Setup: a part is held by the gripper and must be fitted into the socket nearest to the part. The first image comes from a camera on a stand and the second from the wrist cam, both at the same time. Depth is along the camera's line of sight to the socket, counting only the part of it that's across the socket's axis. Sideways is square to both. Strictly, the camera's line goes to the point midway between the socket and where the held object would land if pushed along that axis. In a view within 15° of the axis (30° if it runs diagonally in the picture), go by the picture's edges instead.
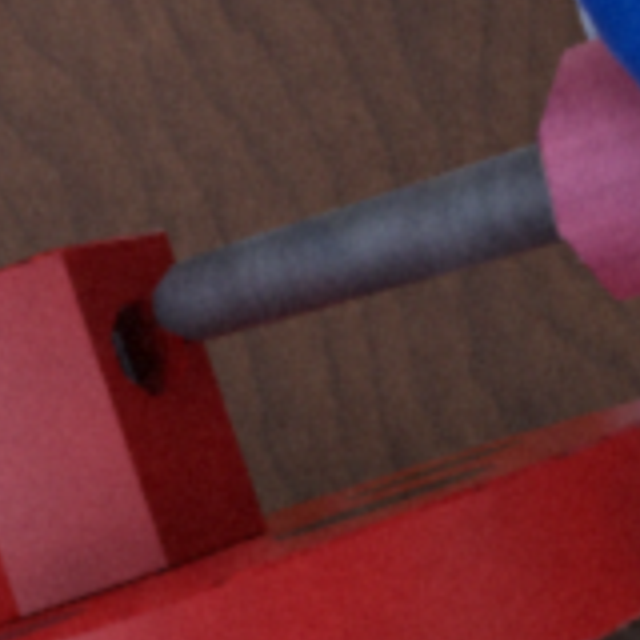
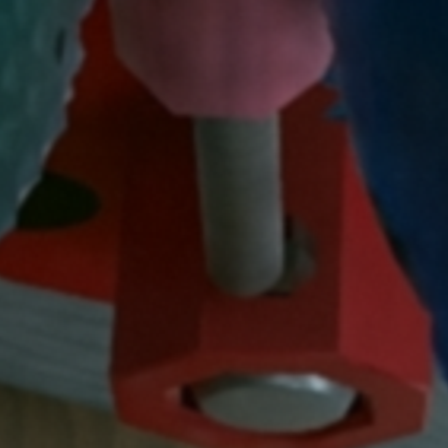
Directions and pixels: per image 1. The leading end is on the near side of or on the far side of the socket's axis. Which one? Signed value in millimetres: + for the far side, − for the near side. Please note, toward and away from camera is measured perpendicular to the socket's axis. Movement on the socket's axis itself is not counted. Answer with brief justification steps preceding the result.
Image 1: leading end at (169, 307), socket at (150, 347)
Image 2: leading end at (245, 276), socket at (273, 254)
Let g be the gap along the axis, d the offset away from image 1's camera, and s the offset downward in image 1
s ≈ -1.7 mm
In image 1 it looks 2.0 mm out along the axis: 0.71 g + 0.7 d + 0.01 s = 2.0
In image 2 it looks -1.8 mm across the axis (right is positive): -1.0 d - 0.07 s = -1.8
Solving: g = 0.9 mm, d = 1.9 mm
So: 1.9
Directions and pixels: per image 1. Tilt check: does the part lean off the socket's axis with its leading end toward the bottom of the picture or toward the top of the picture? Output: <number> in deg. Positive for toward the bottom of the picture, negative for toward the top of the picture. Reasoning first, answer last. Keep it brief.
Leading end at (169, 307)
30 mm back along its center line: (603, 176)
If it were straight, that would be at (580, 118)
The difference has a component of 62.9 px toward the bottom of the picture
At about 20.84 px/mm, that's 62.9 / 20.84 = 3.0 mm
Its tail end leans asin(3.0 / 30) = 6° that way, so its leading end points toward the top of the picture
So: -6
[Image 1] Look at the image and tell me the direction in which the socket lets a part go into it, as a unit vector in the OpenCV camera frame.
[-0.64, 0.20, 0.74]
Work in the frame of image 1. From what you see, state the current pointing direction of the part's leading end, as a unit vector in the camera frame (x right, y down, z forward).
[-0.69, 0.11, 0.72]
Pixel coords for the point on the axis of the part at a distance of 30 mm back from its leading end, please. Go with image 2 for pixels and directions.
(229, 31)
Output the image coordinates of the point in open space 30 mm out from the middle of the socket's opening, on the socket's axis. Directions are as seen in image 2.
(270, 55)
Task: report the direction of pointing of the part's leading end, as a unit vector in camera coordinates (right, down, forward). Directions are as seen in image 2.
[-0.01, 0.59, 0.81]
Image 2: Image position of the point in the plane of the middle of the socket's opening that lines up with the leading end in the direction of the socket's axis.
(246, 281)
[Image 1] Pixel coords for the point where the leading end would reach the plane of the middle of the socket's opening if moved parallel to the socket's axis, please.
(159, 312)
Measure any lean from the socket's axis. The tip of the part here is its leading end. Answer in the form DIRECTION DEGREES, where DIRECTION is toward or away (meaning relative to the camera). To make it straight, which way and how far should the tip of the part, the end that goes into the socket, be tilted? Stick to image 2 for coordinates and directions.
away 6
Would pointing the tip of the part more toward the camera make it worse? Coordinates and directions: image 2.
Yes
